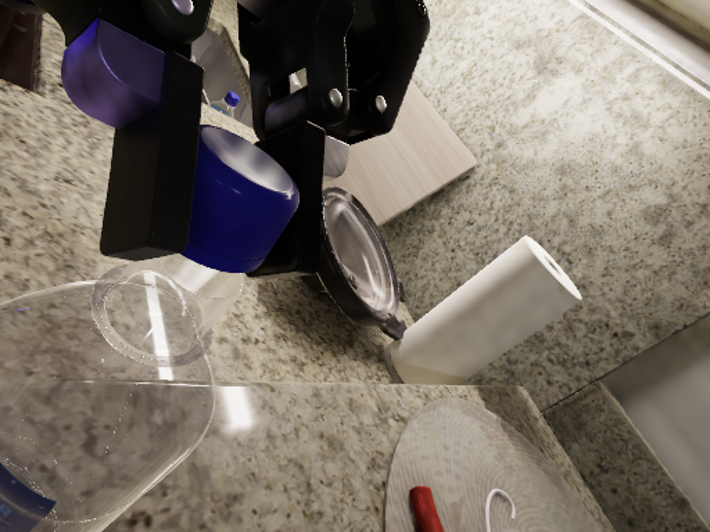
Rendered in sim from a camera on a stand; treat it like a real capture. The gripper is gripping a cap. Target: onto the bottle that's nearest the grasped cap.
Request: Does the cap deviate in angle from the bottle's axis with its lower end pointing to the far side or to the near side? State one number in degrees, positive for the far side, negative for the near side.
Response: -4
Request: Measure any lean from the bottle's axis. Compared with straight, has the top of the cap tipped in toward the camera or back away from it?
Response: It has tipped 4 degrees back away from the camera.
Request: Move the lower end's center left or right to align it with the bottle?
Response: right
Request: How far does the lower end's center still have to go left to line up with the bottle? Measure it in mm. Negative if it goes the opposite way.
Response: -3.8
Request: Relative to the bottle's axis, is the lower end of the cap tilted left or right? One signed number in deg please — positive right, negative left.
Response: 6
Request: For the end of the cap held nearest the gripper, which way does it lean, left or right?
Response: left
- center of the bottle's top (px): (199, 262)
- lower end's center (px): (205, 228)
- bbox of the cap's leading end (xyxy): [139, 187, 262, 274]
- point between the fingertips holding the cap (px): (219, 267)
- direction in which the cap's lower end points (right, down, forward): [-0.59, 0.72, 0.37]
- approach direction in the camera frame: [-0.66, 0.62, 0.41]
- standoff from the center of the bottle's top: 8.7 mm
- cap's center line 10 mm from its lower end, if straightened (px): (229, 199)
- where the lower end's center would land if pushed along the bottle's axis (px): (185, 253)
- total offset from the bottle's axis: 3.8 mm
